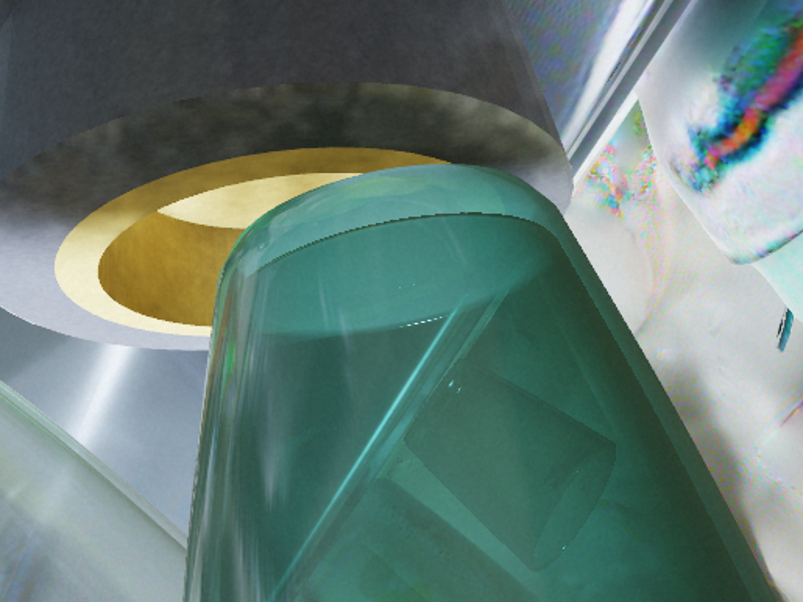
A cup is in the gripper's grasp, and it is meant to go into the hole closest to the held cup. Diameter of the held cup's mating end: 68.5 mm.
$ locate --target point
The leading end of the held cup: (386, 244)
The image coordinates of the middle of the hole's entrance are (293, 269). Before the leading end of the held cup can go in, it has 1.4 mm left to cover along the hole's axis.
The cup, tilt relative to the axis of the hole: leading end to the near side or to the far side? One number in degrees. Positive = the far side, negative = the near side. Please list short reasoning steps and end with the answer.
If it were straight, the cup would be seen about 67° from end-on
It's seen about 68° from end-on
Its tail end leans 68 - 67 = 1° to the far side, so its leading end points to the near side
=> -1

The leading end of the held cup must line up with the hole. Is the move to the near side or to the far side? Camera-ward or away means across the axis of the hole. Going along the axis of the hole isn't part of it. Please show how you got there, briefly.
Leading end at (386, 244), hole at (293, 269)
Gap along the axis ≈ 1.4 mm
Pushed straight in, it lands at (384, 237)
Its miss has a component of 15.8 px to the near side
Scale that way ≈ 2.09 px/mm
Offset = 15.8 / 2.09 = 7.6 mm
=> Far side
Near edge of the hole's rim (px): (260, 179)
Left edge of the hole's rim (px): (113, 300)
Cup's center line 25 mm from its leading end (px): (414, 382)
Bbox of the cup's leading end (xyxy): [226, 161, 542, 297]
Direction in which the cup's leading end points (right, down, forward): [-0.17, -0.90, 0.41]
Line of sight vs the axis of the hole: 68°
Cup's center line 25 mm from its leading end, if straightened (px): (415, 381)
